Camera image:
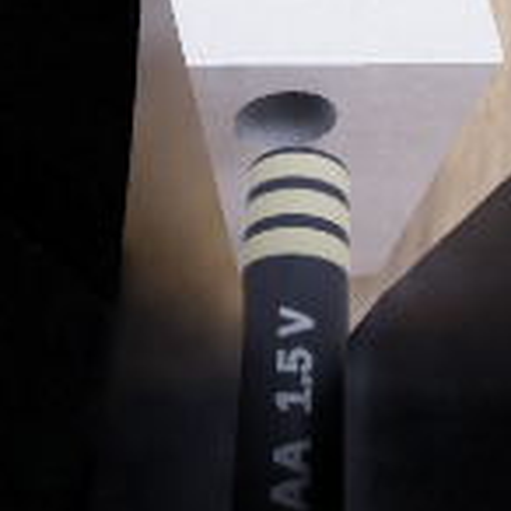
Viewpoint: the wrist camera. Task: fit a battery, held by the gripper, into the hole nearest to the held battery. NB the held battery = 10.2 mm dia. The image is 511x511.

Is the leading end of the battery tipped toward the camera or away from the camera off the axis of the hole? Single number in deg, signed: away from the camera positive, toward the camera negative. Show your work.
If it were straight, the battery would be seen about 61° from end-on
It's seen about 55° from end-on
Its rear end leans 61 - 55 = 6° toward the camera, so its leading end points away from the camera
=> 6
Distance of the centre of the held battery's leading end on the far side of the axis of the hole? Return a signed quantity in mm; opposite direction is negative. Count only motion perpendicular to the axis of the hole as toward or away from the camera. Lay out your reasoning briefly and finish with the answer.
Leading end at (298, 166), hole at (285, 121)
Gap along the axis ≈ 7.4 mm
Pushed straight in, it lands at (290, 104)
Its miss has a component of 16.0 px toward the camera
Scale that way ≈ 5.06 px/mm
Offset = 16.0 / 5.06 = 3.2 mm
=> -3.2
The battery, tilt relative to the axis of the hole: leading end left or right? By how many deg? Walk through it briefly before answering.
Leading end at (298, 166)
30 mm back along its center line: (288, 470)
If it were straight, that would be at (338, 477)
The difference has a component of 47.7 px left
At about 12.15 px/mm, that's 47.7 / 12.15 = 3.9 mm
Its rear end leans asin(3.9 / 30) = 7° that way, so its leading end points right
=> 7° right
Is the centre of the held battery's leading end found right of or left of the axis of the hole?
Right
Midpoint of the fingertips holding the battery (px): (284, 383)
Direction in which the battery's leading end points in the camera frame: [0.03, -0.83, 0.56]
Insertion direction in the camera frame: [-0.11, -0.88, 0.46]
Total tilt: 10°
